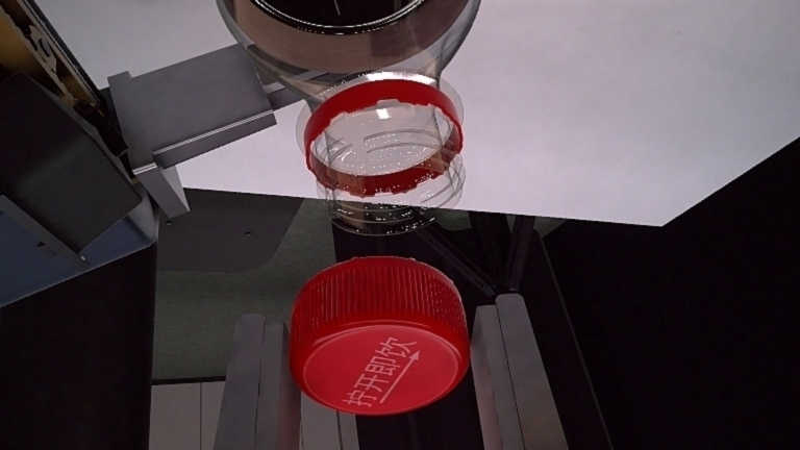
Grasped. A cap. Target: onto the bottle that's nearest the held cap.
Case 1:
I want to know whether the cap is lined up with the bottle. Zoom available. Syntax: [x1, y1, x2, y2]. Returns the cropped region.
[140, 50, 540, 450]
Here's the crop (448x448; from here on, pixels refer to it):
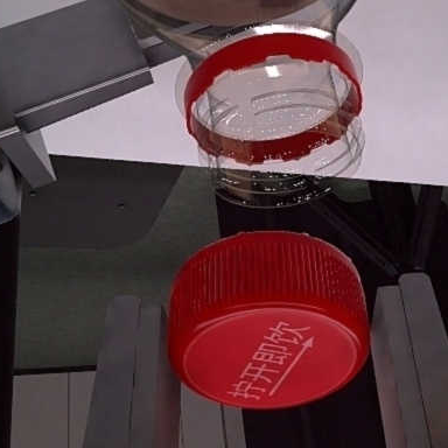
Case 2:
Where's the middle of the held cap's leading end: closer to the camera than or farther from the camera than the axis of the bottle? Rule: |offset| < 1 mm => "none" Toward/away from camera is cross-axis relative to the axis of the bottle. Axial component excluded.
farther
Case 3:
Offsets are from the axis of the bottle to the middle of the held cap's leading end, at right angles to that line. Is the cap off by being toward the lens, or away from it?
Away from the lens, 7.4 mm.
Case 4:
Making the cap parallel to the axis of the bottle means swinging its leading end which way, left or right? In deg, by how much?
left, 4°
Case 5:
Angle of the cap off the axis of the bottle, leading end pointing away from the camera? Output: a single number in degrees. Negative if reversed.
19
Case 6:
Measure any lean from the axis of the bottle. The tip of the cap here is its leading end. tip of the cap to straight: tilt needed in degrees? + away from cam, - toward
-19°
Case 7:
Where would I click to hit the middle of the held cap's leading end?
(266, 294)
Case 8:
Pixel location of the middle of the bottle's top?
(286, 171)
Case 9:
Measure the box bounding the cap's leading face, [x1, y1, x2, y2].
[171, 228, 360, 347]
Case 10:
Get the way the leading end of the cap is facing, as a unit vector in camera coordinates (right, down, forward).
[-0.07, -0.68, 0.73]
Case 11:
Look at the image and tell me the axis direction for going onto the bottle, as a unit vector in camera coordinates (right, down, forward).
[-0.16, -0.87, 0.47]
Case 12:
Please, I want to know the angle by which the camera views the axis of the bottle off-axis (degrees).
60°
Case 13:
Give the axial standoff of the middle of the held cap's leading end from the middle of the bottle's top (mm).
17.2 mm
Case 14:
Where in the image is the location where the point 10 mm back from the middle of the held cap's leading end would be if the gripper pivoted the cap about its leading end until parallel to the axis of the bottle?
(276, 356)
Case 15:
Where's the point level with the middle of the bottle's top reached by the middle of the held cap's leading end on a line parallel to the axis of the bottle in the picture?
(252, 199)
